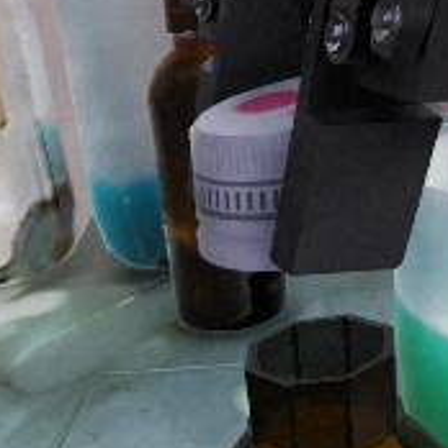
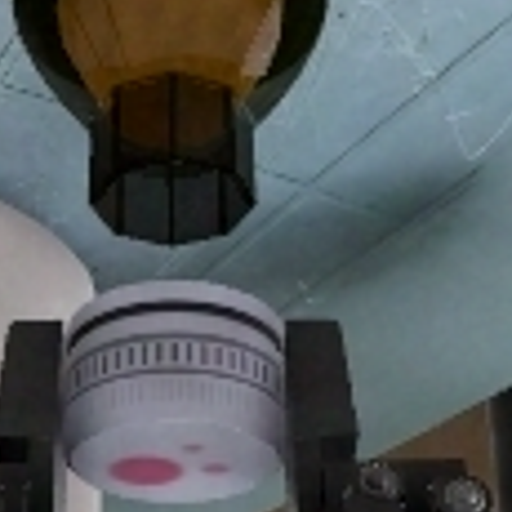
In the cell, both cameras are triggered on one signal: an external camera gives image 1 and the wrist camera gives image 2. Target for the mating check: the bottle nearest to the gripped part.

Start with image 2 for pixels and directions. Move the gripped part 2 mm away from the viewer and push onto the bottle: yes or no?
No. That move goes the wrong way. Tilt the gripped part's back end 2° away from the viewer, pivoting on its leading end. Move the gripped part 2 mm toward the viewer. Then guide it straight on.
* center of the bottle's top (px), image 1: x=318, y=347
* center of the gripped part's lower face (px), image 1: x=299, y=230
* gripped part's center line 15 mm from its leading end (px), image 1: x=295, y=127
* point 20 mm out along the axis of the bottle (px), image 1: x=310, y=229
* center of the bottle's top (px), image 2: x=172, y=203
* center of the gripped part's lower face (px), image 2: x=174, y=337
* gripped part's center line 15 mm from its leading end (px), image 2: x=174, y=440
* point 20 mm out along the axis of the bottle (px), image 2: x=173, y=328
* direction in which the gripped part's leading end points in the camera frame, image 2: [0.01, -0.90, 0.43]
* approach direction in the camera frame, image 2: [0.00, -0.92, 0.39]
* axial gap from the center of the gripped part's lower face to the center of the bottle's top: 20 mm
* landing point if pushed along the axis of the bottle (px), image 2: x=173, y=209
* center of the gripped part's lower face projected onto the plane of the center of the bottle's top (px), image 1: x=309, y=351
